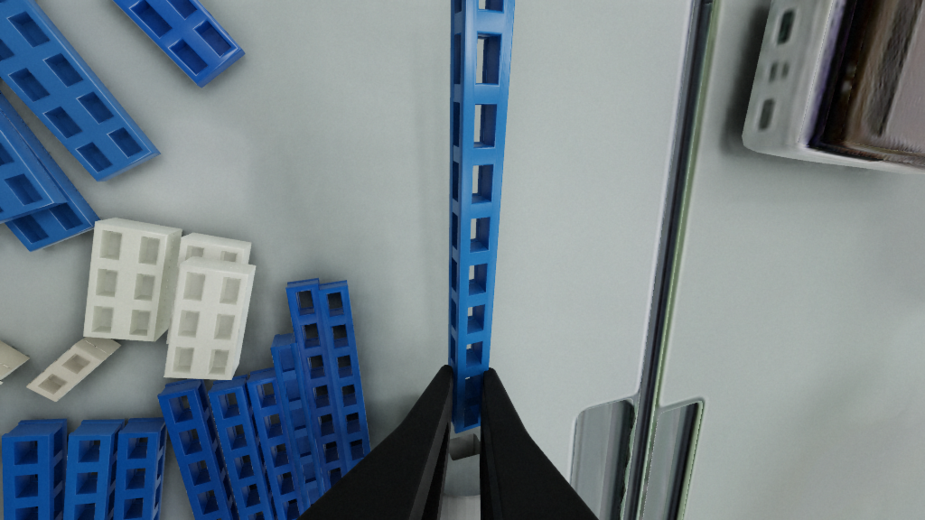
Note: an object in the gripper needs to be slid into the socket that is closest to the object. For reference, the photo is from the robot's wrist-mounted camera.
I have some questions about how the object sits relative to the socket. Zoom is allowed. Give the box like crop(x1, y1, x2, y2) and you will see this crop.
crop(380, 290, 610, 520)
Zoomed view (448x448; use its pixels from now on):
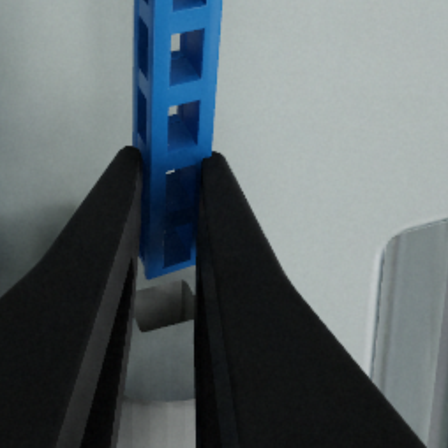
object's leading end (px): (167, 252)
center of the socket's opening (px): (164, 304)
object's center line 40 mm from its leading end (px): (175, 46)
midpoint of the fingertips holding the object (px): (171, 179)
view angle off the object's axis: 40 deg
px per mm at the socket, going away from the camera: 4.3
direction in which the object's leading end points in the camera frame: [-0.02, 0.90, 0.44]
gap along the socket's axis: 12 mm
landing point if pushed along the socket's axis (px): (165, 318)
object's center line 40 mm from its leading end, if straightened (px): (173, 17)

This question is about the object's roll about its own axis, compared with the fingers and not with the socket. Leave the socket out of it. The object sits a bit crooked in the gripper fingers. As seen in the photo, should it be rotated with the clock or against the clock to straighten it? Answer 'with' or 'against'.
with

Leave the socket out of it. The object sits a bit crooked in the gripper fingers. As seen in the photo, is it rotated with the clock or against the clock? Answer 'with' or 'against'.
against

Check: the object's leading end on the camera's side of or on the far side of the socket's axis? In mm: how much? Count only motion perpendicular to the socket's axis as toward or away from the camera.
camera's side, 3 mm

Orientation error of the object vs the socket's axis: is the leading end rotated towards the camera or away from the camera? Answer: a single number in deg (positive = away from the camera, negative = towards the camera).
13
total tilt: 13 deg
